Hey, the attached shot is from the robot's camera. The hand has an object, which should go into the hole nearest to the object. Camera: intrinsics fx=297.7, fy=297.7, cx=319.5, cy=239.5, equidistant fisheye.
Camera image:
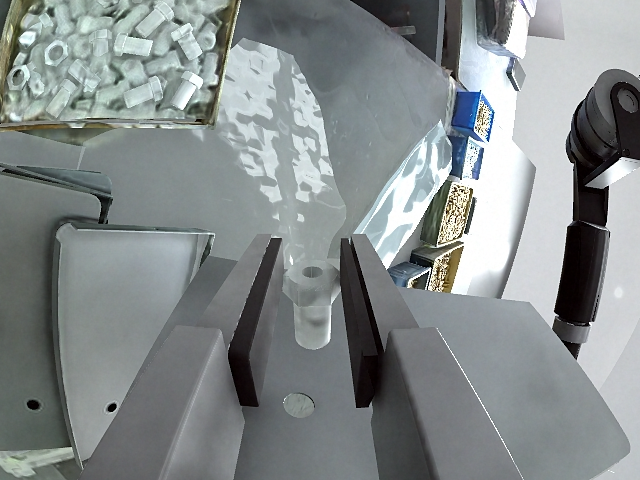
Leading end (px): [312, 338]
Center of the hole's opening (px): [299, 404]
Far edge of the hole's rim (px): [302, 392]
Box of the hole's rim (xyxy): [283, 392, 314, 417]
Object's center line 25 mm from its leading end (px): [312, 271]
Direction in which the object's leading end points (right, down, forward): [-0.01, 0.90, 0.44]
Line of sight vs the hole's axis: 33.2 deg
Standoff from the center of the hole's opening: 27.9 mm
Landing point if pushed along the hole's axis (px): [300, 388]
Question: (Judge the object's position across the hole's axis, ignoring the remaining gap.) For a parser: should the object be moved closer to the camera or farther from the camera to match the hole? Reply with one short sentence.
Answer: It should be moved closer to the camera.
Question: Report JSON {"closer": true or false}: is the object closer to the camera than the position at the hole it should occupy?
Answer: {"closer": false}
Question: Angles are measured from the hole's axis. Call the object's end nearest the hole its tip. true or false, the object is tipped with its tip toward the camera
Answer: false
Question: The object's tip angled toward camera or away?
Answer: away
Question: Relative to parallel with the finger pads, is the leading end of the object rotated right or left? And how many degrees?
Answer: 0.0 deg
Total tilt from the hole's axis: 10.2 deg
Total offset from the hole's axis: 7.7 mm
